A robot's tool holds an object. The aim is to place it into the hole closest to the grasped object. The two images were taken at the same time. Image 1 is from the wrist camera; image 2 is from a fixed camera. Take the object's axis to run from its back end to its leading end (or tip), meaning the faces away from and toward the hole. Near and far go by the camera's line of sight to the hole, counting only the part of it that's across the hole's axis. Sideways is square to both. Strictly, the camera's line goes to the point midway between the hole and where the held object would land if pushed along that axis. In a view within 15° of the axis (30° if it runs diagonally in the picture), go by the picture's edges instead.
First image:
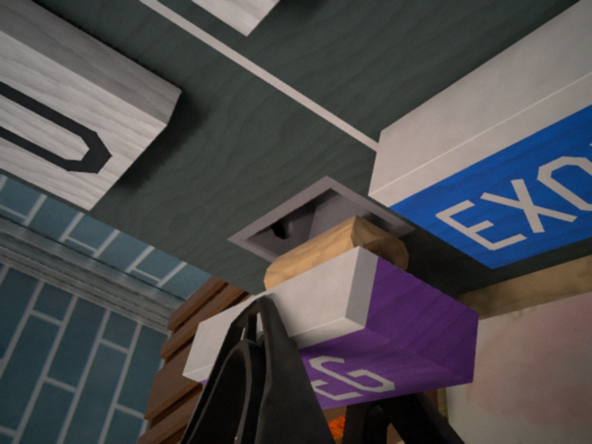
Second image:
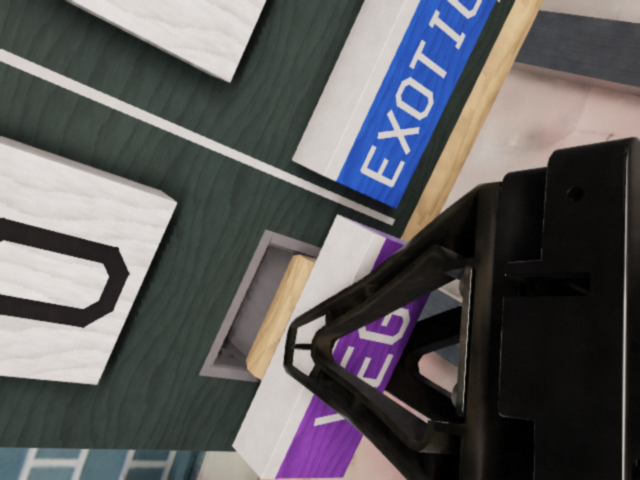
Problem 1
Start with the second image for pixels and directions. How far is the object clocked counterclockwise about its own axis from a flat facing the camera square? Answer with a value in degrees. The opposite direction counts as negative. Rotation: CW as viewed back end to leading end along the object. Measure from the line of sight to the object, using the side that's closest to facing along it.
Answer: 18

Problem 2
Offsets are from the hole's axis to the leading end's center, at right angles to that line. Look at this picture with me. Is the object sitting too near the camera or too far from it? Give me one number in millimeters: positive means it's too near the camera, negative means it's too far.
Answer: -5.7 mm

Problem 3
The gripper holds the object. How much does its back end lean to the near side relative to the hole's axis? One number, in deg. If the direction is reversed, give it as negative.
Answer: 1
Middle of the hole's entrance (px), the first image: (313, 234)
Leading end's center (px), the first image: (335, 250)
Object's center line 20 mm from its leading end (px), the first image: (320, 318)
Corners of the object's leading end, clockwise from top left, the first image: (273, 257), (356, 212), (406, 241), (319, 281)
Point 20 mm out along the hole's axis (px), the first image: (297, 302)
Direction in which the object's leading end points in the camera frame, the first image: [0.22, -0.83, 0.51]
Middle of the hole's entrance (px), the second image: (265, 310)
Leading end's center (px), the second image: (286, 311)
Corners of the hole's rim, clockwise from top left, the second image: (269, 244), (314, 258), (261, 371), (213, 365)
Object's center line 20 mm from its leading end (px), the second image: (323, 340)
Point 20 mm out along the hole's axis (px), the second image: (301, 340)
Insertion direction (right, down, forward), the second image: [-0.60, -0.36, 0.71]
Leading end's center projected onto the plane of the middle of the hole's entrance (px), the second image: (282, 308)
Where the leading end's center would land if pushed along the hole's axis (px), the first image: (337, 243)

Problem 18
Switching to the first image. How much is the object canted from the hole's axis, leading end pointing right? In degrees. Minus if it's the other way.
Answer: 0

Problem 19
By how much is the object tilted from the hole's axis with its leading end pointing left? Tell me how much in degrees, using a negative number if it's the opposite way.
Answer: 0
